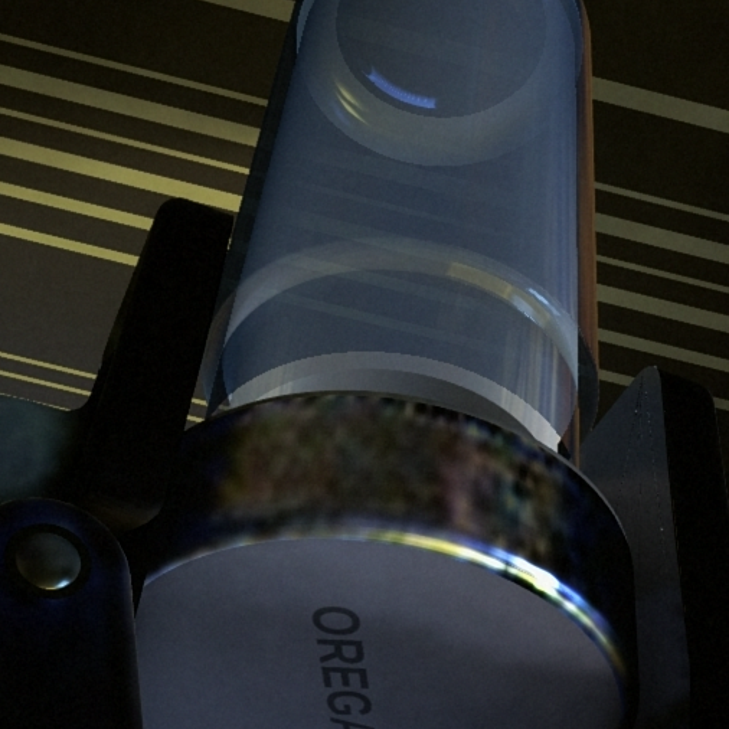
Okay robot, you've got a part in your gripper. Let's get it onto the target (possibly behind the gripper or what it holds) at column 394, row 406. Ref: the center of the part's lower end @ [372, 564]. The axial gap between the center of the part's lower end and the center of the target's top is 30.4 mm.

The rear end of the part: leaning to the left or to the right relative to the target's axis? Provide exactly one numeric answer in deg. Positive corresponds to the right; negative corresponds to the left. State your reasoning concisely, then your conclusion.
Leading end at [372, 564]
10 mm back along its center line: [361, 662]
If it were straight, that would be at [360, 661]
The difference has a component of 0.9 px to the right
At about 12.19 px/mm, that's 0.9 / 12.19 = 0.1 mm
Its rear end leans asin(0.1 / 10) = 1° that way, so its leading end points to the left
Answer: 1
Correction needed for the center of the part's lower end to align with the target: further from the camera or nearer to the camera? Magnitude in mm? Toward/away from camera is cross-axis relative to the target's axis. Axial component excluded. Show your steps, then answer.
Leading end at [372, 564], target at [394, 406]
Gap along the axis ≈ 30.4 mm
Pushed straight on, it lands at [401, 329]
Its miss has a component of 77.8 px nearer to the camera
Scale that way ≈ 6.76 px/mm
Offset = 77.8 / 6.76 = 11.5 mm
Answer: Further, 11.5 mm
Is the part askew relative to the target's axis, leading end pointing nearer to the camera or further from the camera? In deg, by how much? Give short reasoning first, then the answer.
If it were straight, the part would be seen about 52° from end-on
It's seen about 53° from end-on
Its rear end leans 53 - 52 = 1° further from the camera, so its leading end points nearer to the camera
Answer: Nearer, 1 degree
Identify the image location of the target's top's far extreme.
[379, 530]
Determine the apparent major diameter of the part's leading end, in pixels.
512 px
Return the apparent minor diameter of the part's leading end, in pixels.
315 px
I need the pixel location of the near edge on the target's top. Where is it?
[412, 257]
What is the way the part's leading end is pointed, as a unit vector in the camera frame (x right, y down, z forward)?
[0.12, -0.67, 0.73]
